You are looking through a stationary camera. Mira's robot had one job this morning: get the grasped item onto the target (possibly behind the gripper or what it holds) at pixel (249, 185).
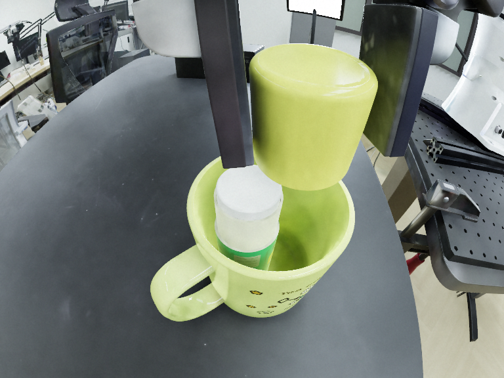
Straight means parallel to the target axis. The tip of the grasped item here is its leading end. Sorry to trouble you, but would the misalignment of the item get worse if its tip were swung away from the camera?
Yes

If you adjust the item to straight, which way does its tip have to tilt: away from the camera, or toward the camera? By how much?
Toward the camera, 8 degrees

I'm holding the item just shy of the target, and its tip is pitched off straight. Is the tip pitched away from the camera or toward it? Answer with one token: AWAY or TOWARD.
AWAY

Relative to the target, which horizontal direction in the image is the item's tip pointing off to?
Right

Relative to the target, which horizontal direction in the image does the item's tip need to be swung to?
Left

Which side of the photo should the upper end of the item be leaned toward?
The right.

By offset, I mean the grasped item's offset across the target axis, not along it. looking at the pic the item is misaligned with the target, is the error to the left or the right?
to the right
